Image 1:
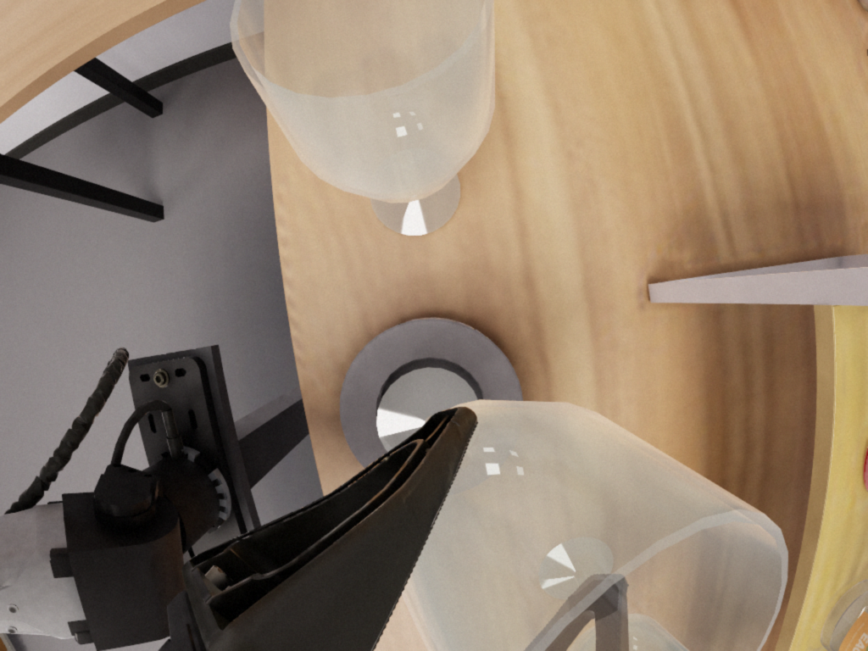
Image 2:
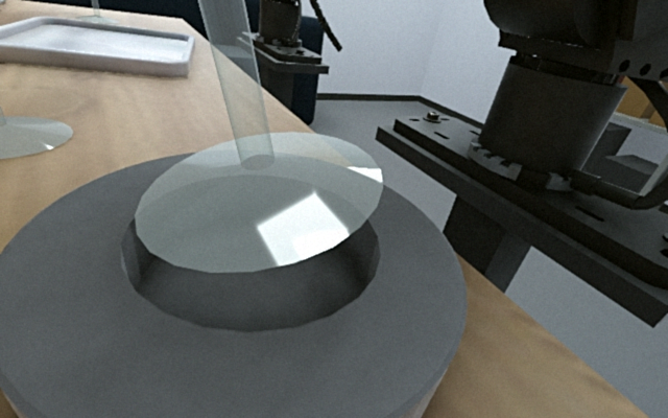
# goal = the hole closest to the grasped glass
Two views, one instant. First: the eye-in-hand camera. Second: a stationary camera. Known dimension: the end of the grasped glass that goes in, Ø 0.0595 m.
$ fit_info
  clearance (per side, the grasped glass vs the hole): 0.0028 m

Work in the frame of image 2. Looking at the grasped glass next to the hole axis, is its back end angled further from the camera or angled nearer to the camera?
Nearer

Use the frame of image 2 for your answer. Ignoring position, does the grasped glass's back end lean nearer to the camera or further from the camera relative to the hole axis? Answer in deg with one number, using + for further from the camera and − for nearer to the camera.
-4

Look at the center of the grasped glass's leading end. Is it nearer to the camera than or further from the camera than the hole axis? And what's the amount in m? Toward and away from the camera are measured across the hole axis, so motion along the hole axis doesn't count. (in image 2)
Further, 0.001 m

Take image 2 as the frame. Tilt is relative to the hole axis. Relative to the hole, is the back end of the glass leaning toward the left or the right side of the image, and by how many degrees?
Toward the left side, 13 degrees

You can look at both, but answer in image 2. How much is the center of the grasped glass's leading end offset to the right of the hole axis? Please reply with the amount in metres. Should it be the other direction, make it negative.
0.000
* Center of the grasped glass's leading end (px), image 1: (429, 420)
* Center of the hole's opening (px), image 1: (430, 412)
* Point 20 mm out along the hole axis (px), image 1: (429, 421)
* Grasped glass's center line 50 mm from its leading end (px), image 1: (451, 445)
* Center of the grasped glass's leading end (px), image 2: (263, 183)
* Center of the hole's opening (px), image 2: (261, 230)
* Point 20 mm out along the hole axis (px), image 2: (264, 162)
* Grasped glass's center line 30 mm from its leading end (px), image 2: (234, 55)
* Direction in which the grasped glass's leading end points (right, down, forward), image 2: [0.06, 0.79, 0.60]
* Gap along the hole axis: 0.014 m
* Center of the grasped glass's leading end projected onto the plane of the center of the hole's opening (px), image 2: (261, 228)
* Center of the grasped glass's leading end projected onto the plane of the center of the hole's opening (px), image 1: (430, 413)
